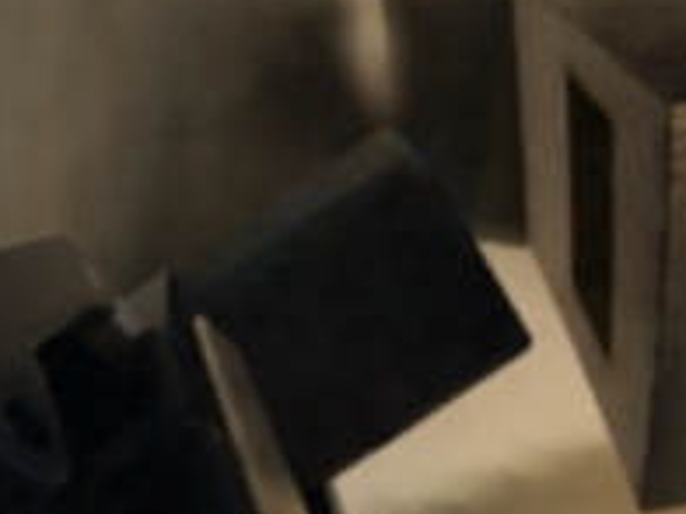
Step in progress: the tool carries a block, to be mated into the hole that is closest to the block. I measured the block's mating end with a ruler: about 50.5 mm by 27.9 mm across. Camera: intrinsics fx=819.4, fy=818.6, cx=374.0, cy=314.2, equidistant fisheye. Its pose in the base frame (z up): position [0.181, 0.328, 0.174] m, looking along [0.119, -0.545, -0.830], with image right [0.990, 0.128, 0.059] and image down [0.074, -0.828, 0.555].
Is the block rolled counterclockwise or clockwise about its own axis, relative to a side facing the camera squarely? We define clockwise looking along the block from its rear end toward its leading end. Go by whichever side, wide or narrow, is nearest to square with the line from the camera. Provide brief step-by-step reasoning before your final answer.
Across its leading end, its midline runs from (404, 134) to (516, 319)
Square to the camera, that would run from (397, 134) to (529, 332)
So it's rolled about 25° clockwise
Final answer: clockwise
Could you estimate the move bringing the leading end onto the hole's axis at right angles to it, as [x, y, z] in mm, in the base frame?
[0.0, 0.0, 0.1]
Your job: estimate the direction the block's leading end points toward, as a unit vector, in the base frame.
[0.78, 0.59, -0.21]
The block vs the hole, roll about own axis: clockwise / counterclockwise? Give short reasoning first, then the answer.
Across its leading end, its midline runs from (404, 134) to (516, 319)
Matched to the hole, that would run from (407, 138) to (511, 314)
So it's rolled about 6° counterclockwise
Final answer: counterclockwise
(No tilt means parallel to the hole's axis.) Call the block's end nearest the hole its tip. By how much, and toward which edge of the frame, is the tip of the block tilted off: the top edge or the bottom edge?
25° toward the top edge
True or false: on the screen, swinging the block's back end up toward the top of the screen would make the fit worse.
False
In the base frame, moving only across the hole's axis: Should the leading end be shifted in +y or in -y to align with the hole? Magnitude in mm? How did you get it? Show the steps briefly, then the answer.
Move down in the image ≈ 0.0 mm, along [0.23, -0.84, 0.49]
Move away from the camera ≈ -0.1 mm, along [0.13, -0.47, -0.87]
y: 0.0 × -0.84 + -0.1 × -0.47 = 0.0 mm
Final answer: 0.0 mm
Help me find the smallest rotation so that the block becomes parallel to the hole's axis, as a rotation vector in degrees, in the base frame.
[3, -12, -22]
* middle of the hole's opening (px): (590, 215)
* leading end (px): (464, 232)
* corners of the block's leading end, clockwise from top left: (388, 122), (422, 149), (539, 346), (495, 296)
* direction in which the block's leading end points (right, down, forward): [0.83, -0.55, -0.05]
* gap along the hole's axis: 27.1 mm
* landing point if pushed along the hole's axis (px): (590, 215)
